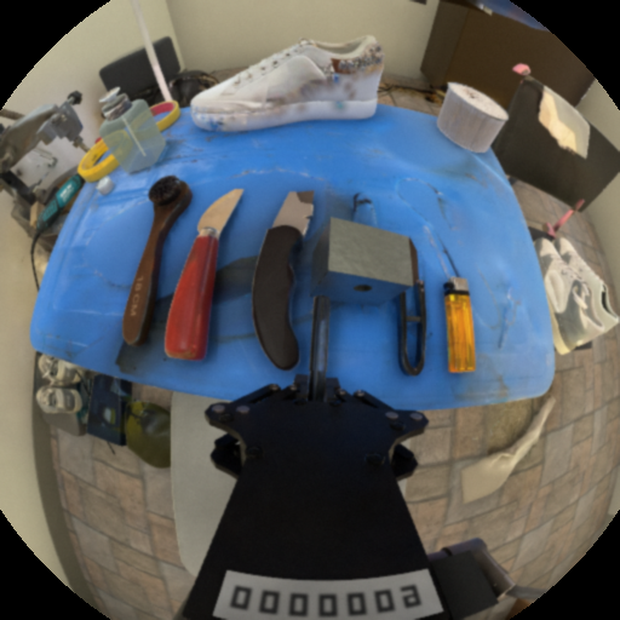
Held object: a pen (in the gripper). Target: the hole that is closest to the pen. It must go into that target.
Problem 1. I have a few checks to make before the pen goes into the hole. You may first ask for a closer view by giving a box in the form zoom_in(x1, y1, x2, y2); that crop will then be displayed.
zoom_in(240, 240, 380, 380)
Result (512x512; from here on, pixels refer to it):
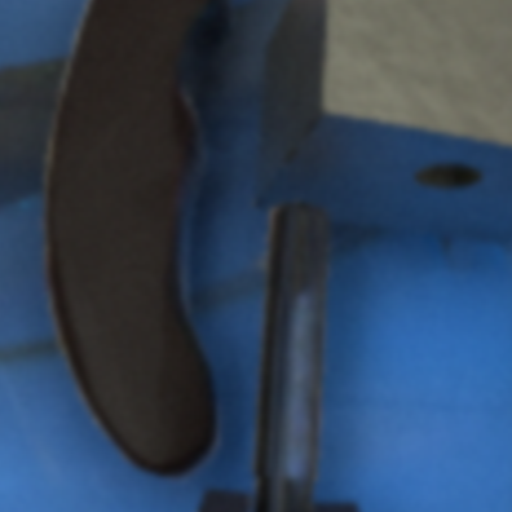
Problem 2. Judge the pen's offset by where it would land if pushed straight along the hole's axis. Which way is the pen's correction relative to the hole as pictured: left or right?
Right
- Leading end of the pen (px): (300, 208)
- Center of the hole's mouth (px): (448, 176)
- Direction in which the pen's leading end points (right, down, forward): [0.08, -0.96, 0.28]
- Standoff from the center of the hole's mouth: 5.5 mm
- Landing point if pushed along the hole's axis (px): (302, 180)
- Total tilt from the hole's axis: 0°
